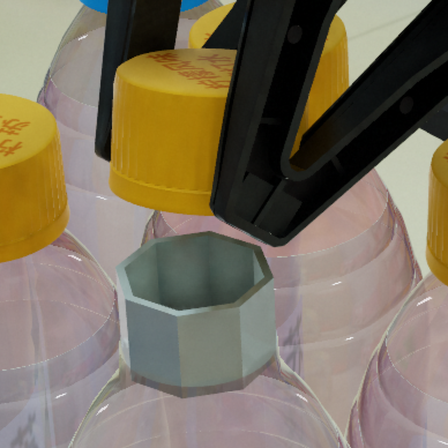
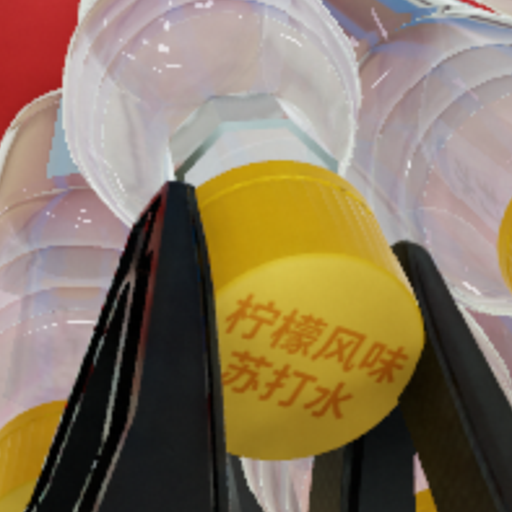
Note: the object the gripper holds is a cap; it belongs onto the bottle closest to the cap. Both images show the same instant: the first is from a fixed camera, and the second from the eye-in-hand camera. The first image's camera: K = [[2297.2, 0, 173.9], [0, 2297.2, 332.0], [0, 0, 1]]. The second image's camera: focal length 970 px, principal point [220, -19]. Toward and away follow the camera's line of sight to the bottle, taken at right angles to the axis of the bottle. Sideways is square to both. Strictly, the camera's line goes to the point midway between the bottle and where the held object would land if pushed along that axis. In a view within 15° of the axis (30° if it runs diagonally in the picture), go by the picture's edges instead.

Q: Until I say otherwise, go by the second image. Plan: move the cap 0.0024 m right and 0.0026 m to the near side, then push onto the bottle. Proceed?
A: No. Tilt the cap's rear end 14 degrees to the near side, pivoting on its leading end. Then make that move, and push it straight on.
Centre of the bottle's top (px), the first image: [193, 272]
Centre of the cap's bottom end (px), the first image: [207, 186]
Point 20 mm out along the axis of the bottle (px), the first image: [187, 162]
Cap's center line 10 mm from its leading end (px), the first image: [210, 124]
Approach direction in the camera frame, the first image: [0.06, 0.83, 0.55]
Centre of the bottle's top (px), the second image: [258, 200]
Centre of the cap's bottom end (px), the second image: [265, 263]
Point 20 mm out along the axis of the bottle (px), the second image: [282, 255]
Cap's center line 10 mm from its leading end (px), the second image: [283, 313]
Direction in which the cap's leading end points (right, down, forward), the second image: [-0.18, -0.35, 0.92]
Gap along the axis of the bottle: 0.0145 m
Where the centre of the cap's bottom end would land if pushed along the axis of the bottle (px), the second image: [249, 222]
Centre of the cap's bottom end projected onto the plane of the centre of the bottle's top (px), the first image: [212, 264]

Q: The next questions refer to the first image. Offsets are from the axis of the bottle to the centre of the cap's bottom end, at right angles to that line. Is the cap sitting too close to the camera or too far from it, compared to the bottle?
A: Too far

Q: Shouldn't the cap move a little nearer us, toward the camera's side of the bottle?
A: Yes
